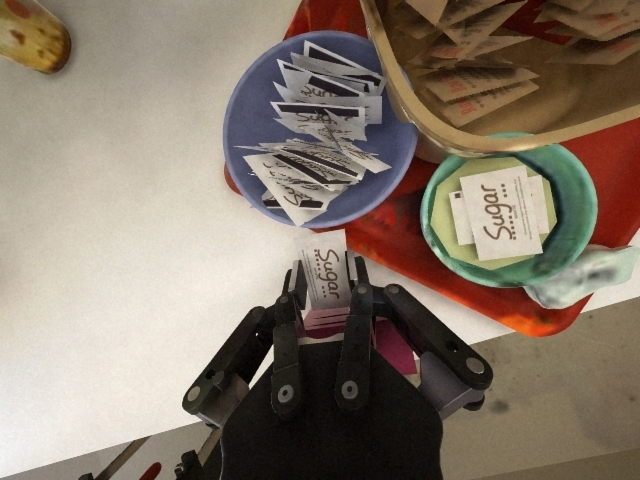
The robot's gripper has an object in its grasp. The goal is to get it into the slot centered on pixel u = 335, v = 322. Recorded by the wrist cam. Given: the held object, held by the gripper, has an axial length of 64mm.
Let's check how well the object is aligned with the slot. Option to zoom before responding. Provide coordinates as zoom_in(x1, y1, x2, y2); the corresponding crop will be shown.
zoom_in(240, 220, 390, 370)
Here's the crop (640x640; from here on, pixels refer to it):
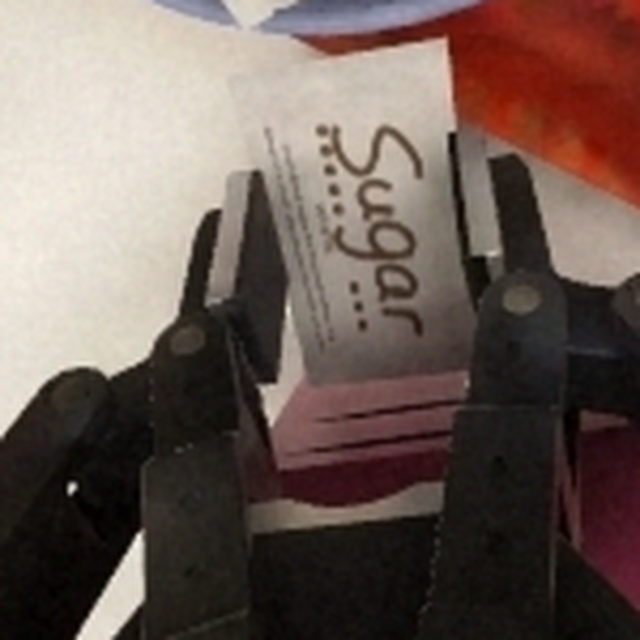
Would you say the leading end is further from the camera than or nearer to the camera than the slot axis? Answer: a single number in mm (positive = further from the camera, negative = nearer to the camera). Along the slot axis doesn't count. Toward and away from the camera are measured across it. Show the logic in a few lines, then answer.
Leading end at (393, 378), slot at (408, 438)
Gap along the axis ≈ 3.0 mm
Pushed straight in, it lands at (396, 394)
Its miss has a component of 45.5 px further from the camera
Scale that way ≈ 1.99 px/mm
Offset = 45.5 / 1.99 = 22.9 mm
Answer: +22.9
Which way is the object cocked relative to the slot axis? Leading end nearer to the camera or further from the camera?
further
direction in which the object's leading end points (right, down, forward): [0.18, 0.98, 0.11]
